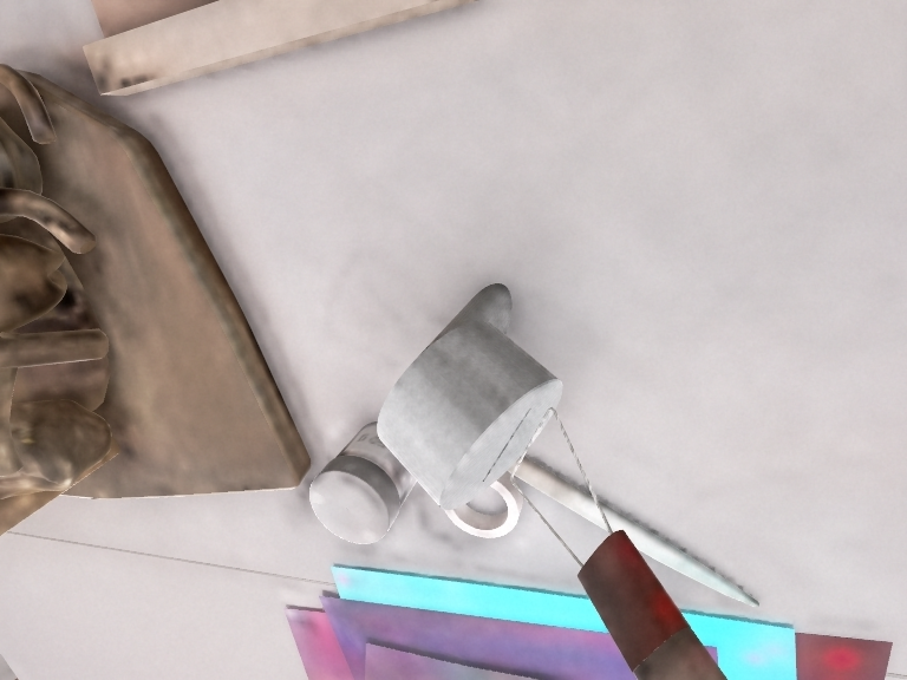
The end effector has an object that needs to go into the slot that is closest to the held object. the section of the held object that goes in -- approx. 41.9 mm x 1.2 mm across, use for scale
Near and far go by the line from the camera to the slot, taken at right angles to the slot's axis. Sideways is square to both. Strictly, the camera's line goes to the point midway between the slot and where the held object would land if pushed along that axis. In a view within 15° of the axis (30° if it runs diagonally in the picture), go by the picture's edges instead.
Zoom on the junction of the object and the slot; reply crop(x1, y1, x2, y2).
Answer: crop(370, 190, 860, 680)
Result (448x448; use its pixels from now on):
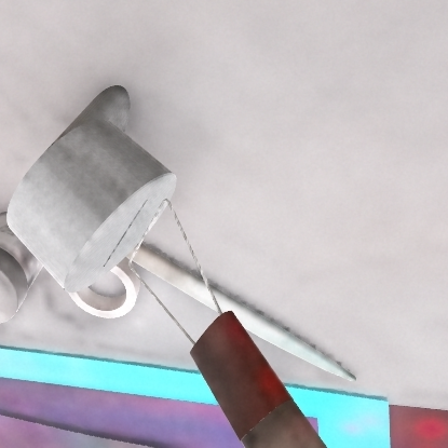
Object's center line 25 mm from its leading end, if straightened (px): (190, 273)
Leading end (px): (145, 231)
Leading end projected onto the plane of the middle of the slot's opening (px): (135, 221)
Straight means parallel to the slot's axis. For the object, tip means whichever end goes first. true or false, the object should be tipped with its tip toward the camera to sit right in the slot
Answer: true
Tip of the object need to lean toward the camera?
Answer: Yes
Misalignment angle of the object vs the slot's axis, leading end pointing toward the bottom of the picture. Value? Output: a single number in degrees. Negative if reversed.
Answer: -13
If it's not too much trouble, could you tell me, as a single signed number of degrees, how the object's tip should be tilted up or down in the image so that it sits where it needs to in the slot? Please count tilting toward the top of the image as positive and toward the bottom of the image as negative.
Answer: -13°
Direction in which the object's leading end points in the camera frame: [-0.38, -0.61, 0.70]
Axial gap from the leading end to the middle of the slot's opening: 6.1 mm
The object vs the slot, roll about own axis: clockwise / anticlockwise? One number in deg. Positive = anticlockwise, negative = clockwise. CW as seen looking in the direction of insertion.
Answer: 5
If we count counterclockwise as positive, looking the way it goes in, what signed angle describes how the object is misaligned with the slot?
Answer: 5°
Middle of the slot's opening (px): (124, 234)
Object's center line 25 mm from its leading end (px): (176, 279)
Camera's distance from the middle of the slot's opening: 20.9 cm
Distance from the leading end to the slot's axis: 7.8 mm
